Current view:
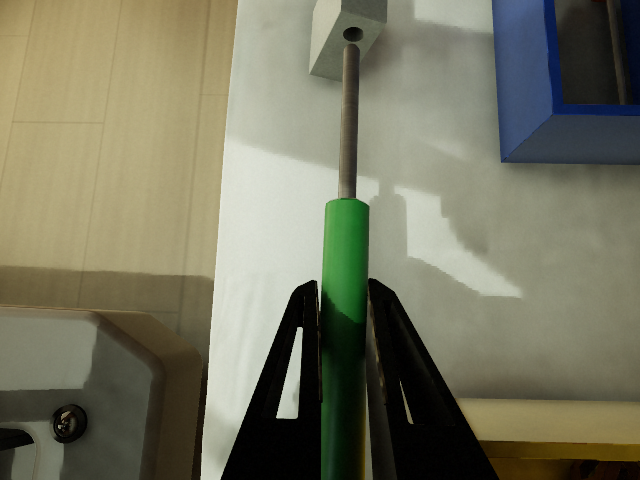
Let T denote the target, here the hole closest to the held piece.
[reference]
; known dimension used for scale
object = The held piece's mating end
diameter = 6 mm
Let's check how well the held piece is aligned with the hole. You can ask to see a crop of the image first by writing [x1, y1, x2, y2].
[280, 0, 440, 160]
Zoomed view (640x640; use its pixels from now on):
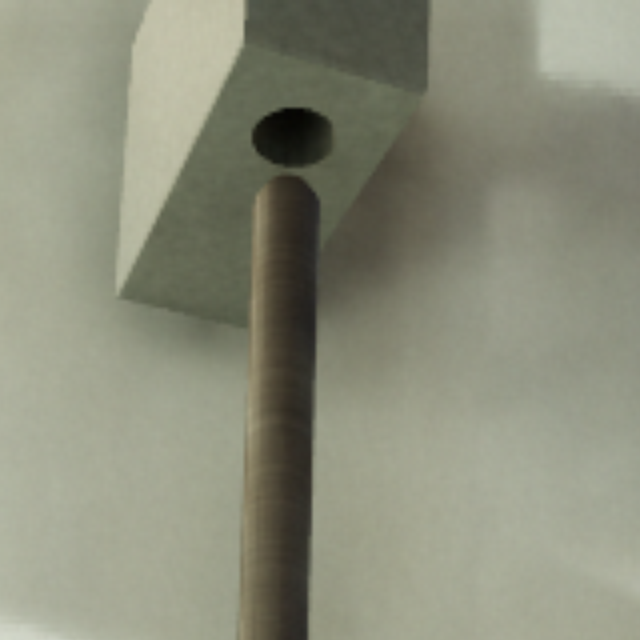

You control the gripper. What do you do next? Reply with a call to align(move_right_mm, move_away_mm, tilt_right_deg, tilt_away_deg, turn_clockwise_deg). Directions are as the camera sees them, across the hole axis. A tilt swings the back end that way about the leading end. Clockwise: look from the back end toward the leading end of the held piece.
align(0.5, 5.5, -1, 3, 0)
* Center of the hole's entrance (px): (294, 138)
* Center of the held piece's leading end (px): (287, 187)
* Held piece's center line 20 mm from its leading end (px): (281, 381)
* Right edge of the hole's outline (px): (337, 139)
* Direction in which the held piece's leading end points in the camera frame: [0.05, -0.97, 0.24]
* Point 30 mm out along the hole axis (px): (280, 427)
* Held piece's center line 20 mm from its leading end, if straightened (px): (277, 388)
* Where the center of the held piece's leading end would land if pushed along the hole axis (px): (291, 96)
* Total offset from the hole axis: 0.55 cm
